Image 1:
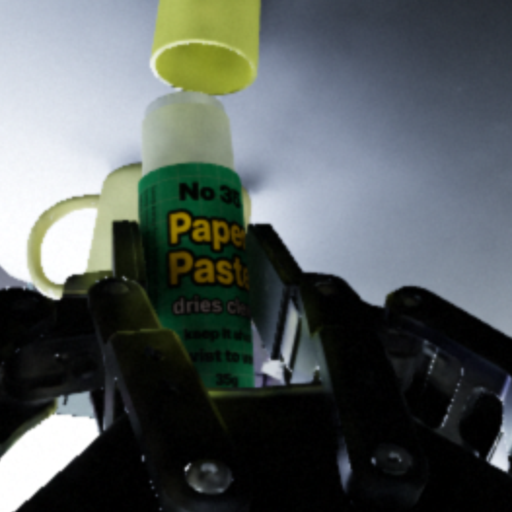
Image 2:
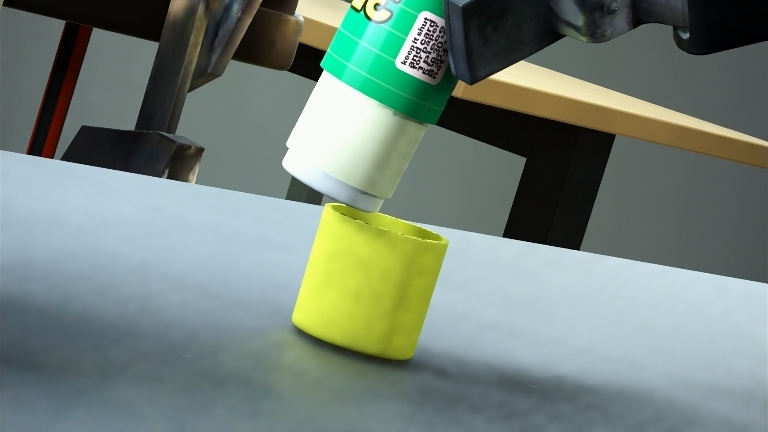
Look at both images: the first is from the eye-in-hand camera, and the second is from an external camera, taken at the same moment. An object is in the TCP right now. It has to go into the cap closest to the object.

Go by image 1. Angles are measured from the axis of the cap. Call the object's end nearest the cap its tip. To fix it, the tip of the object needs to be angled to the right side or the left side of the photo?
It needs to be angled to the right side.

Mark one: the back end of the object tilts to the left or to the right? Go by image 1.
right

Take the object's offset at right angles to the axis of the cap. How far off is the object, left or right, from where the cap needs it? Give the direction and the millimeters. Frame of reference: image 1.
4.2 mm left

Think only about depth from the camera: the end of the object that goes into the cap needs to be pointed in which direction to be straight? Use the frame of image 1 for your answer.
Toward the camera

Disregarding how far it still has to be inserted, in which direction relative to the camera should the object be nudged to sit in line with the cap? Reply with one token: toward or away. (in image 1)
toward
